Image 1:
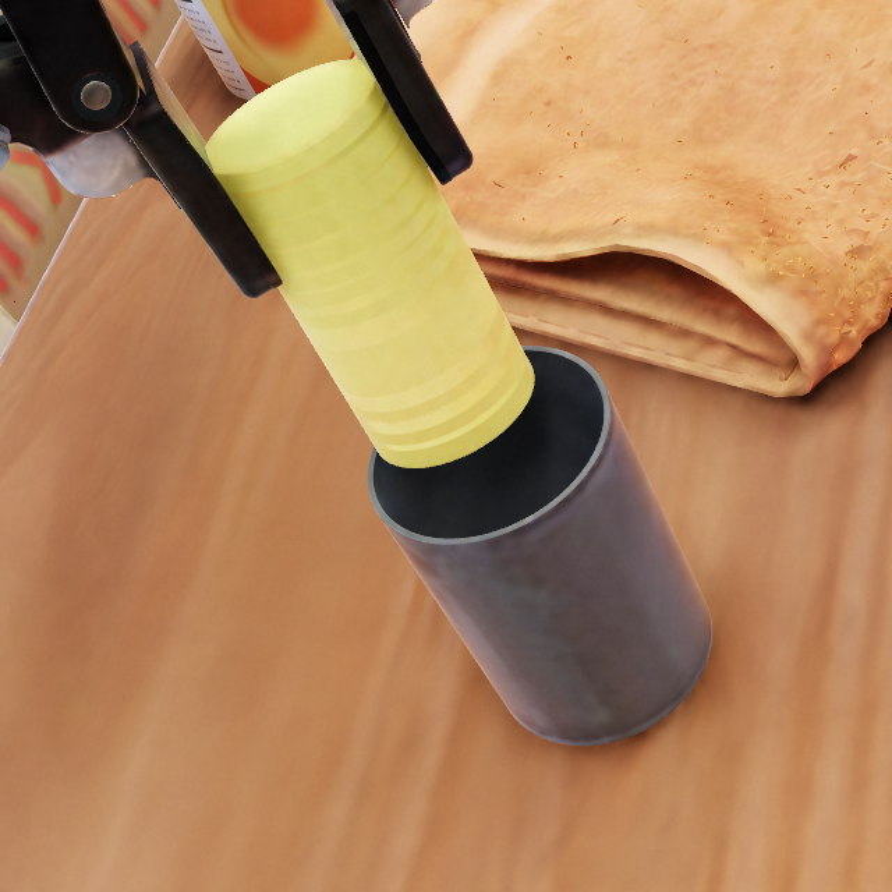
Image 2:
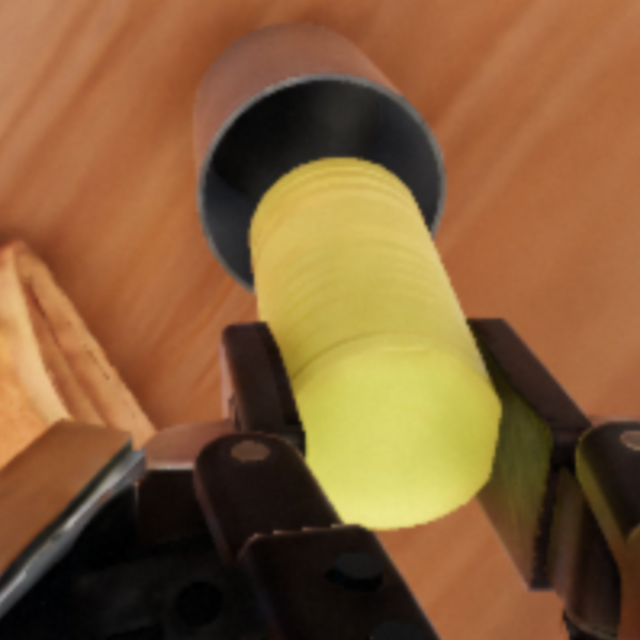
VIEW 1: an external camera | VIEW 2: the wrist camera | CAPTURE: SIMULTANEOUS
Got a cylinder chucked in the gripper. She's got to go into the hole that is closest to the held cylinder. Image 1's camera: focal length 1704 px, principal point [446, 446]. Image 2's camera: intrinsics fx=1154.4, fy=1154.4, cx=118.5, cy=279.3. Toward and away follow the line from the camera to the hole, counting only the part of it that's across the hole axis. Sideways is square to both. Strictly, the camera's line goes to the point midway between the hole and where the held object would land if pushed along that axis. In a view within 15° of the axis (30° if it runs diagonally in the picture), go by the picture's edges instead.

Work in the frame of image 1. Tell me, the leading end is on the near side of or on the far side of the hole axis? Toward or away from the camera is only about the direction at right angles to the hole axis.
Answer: Far side
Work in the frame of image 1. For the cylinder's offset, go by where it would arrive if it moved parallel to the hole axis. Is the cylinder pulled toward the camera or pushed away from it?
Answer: pushed
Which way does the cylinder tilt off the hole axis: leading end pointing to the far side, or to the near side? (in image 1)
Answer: Near side
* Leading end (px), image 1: [454, 408]
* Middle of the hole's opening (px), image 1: [486, 440]
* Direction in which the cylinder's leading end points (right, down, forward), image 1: [0.42, 0.73, 0.54]
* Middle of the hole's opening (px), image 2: [320, 196]
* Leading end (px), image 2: [334, 234]
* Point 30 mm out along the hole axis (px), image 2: [344, 253]
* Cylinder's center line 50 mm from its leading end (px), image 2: [379, 402]
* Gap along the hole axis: 4.8 mm
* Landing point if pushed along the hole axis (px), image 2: [330, 226]
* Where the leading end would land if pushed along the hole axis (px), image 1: [465, 427]
